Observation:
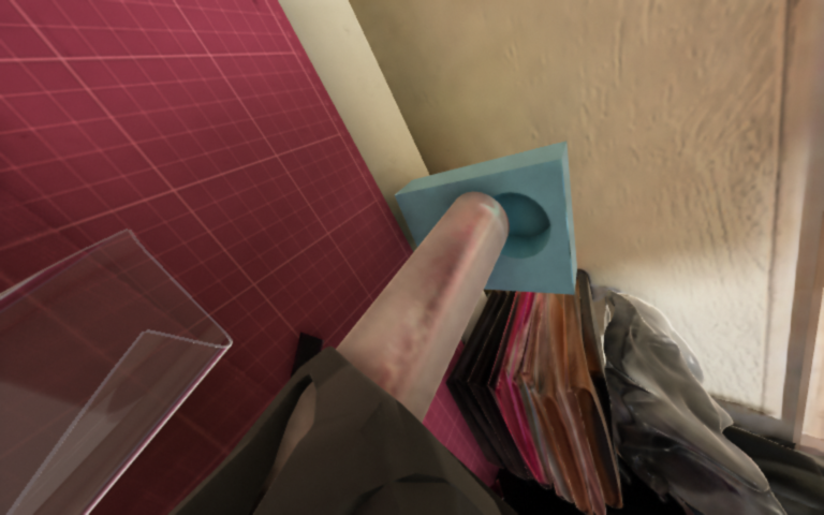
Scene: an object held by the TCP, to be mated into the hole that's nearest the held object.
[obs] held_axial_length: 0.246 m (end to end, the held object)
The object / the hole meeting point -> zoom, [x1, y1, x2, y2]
[230, 90, 580, 440]
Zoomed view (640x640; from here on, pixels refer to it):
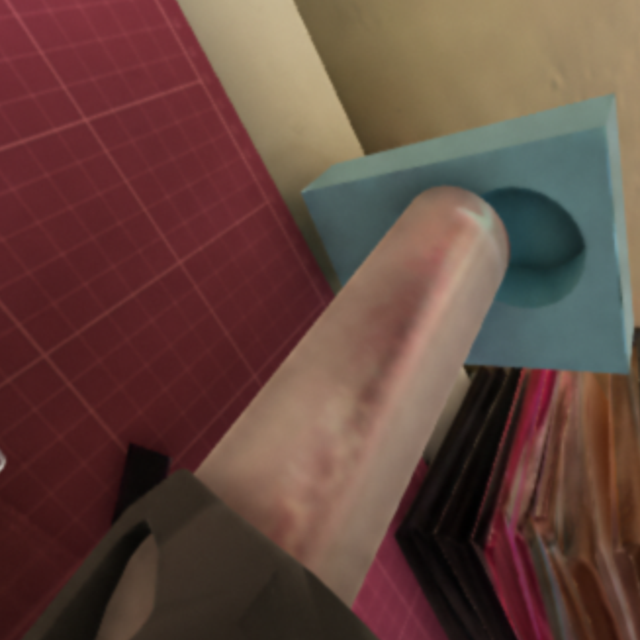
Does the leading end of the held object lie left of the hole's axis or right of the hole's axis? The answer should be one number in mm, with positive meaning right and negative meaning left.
-20
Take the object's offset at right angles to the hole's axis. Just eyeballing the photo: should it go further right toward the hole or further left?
It should go further right.
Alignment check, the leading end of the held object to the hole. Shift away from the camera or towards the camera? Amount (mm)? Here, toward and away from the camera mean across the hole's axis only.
5 mm towards
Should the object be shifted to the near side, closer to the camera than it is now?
Yes
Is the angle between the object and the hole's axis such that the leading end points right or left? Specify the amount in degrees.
0.5° right
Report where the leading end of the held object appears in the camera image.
(455, 242)
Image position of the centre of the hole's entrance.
(516, 252)
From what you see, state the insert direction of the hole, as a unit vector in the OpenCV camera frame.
[0.48, -0.60, 0.64]
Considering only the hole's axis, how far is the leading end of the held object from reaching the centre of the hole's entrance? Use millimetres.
2 mm
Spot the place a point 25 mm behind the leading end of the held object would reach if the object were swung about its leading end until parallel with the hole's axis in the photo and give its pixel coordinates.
(431, 282)
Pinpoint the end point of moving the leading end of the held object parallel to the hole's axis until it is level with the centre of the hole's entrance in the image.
(456, 239)
